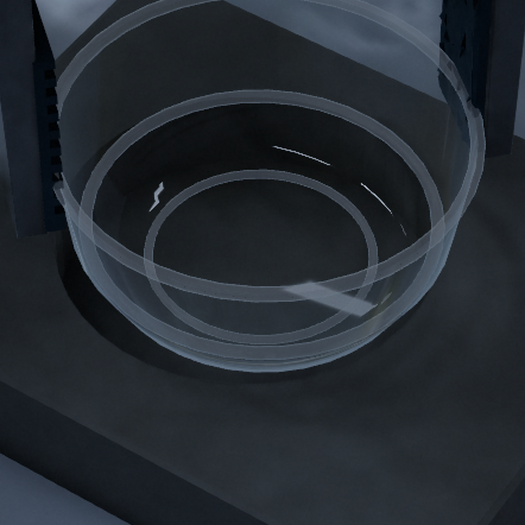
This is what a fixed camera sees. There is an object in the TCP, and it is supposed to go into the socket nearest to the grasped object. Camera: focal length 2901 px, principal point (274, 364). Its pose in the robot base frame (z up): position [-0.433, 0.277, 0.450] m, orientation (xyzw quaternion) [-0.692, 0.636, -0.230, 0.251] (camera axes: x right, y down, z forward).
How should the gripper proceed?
Move the object 2.5 mm left and 9.1 mm away from the camera. Then push it straight in.

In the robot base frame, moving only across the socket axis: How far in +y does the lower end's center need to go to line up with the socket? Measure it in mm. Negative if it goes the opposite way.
3.4

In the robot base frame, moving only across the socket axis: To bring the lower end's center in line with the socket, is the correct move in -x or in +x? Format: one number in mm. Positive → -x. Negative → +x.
-8.8

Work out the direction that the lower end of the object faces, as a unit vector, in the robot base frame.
[-0.01, 0.02, -1.00]

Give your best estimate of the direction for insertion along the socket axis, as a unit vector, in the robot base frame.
[0.00, 0.00, -1.00]

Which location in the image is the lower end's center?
(260, 260)

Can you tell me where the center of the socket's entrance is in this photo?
(248, 234)

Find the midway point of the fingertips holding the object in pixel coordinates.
(253, 154)

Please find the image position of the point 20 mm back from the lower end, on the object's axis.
(262, 189)

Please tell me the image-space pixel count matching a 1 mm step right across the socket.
5.0

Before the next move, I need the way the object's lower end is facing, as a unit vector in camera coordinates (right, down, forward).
[-0.02, 0.65, 0.76]

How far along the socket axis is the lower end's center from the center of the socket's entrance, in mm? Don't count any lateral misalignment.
2.3 mm

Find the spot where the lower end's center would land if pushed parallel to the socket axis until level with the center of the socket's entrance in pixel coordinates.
(260, 268)
